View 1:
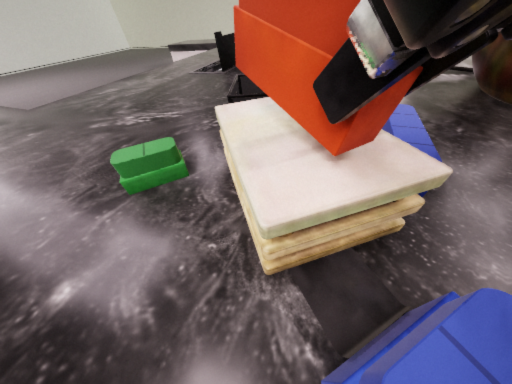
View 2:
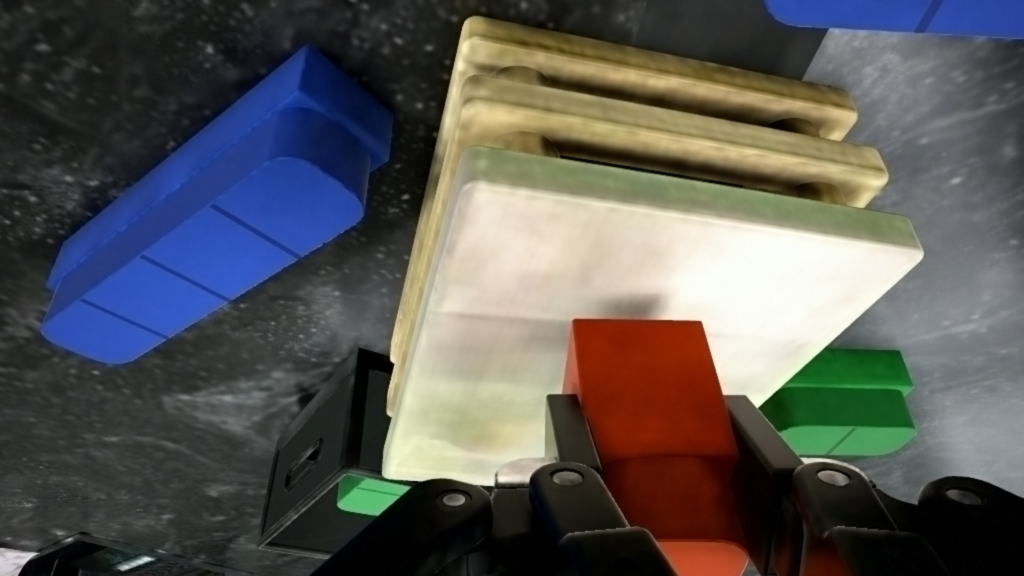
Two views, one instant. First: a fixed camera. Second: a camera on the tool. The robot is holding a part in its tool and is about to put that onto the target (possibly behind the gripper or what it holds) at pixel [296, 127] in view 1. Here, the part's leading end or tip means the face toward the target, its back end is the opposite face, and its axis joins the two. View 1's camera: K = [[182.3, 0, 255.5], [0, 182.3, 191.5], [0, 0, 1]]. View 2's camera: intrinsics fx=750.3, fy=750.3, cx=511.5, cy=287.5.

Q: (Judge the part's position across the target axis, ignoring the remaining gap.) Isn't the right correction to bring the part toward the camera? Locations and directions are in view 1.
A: Yes

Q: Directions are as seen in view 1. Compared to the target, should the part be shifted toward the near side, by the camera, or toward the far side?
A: Toward the near side, 5 mm.

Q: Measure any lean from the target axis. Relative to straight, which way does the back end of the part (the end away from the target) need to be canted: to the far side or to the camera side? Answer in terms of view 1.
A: Far side

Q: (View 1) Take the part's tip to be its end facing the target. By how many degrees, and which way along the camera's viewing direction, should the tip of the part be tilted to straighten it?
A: 8.2° toward the camera

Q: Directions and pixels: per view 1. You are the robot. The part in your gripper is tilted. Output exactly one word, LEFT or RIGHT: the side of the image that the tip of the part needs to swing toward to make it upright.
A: RIGHT

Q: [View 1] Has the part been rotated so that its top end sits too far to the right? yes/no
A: yes

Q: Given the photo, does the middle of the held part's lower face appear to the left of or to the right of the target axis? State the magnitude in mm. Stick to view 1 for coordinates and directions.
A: left, 6 mm

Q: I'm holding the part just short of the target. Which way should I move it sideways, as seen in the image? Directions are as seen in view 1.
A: Right.

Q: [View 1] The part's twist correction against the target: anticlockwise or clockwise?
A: The twist correction is clockwise.

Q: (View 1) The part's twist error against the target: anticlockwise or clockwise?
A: The twist error is anticlockwise.
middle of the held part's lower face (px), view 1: (290,96)
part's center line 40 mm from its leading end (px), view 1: (305,22)
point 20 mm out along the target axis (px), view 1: (299,100)
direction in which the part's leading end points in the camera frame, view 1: [-0.04, 0.58, 0.81]
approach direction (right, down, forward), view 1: [0.07, 0.71, 0.70]
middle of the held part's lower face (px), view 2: (603,471)
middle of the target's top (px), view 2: (593,392)
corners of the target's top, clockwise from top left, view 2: (461,180), (934,253), (659,498), (378,479)
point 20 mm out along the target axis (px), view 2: (600,454)
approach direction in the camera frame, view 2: [-0.03, -0.81, 0.59]
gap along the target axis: 22 mm
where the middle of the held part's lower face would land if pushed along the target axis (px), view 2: (596,403)
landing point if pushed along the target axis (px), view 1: (289,124)

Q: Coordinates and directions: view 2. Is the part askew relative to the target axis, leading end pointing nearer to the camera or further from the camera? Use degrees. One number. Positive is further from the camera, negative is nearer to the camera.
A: +11.2

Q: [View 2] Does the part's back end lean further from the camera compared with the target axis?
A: no
